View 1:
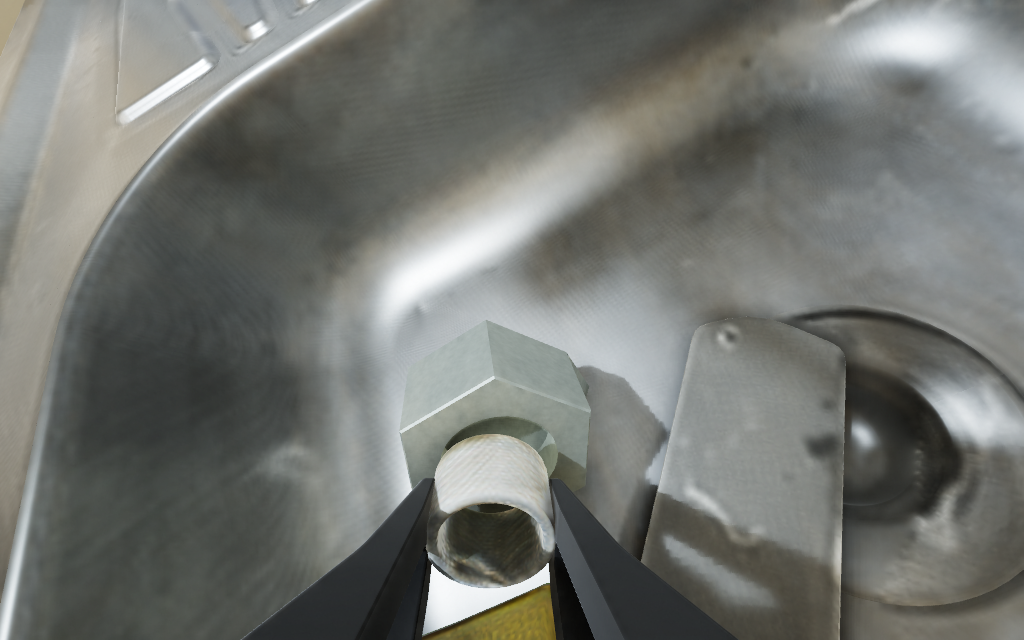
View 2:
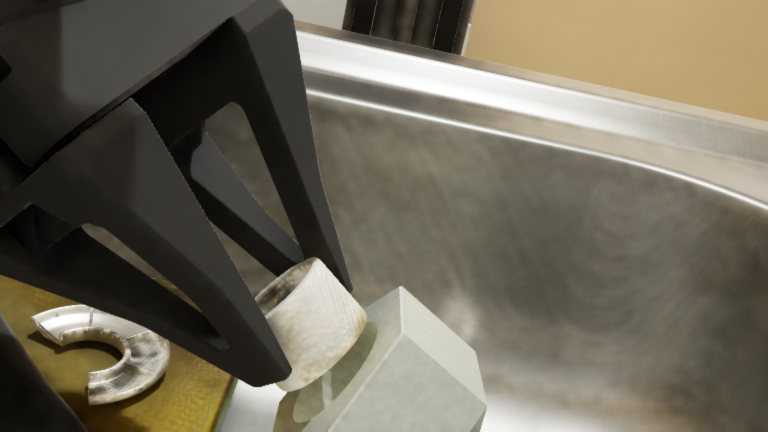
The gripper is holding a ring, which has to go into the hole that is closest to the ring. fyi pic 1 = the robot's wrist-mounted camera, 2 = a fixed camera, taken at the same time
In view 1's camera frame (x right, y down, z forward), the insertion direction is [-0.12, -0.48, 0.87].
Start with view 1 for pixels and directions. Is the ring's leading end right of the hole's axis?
No
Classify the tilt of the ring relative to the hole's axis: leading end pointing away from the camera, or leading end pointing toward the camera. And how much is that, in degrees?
6 degrees away
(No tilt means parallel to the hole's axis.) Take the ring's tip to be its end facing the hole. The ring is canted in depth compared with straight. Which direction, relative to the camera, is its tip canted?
Away from the camera
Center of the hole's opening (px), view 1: [499, 461]
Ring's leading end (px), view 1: [491, 478]
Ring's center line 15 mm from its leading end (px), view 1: [490, 525]
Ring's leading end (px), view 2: [324, 351]
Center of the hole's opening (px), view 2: [334, 370]
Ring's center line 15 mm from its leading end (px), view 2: [286, 309]
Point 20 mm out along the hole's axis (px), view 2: [276, 322]
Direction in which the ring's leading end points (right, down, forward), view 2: [0.62, 0.75, 0.22]
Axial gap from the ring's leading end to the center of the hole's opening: 5.0 mm
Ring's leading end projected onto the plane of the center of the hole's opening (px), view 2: [338, 363]
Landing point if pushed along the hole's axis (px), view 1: [490, 463]
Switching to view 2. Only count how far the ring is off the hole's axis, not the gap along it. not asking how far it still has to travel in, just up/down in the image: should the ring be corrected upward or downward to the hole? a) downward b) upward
a
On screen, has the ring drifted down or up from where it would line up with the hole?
Up
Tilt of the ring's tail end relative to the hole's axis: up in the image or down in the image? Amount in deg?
8 degrees up
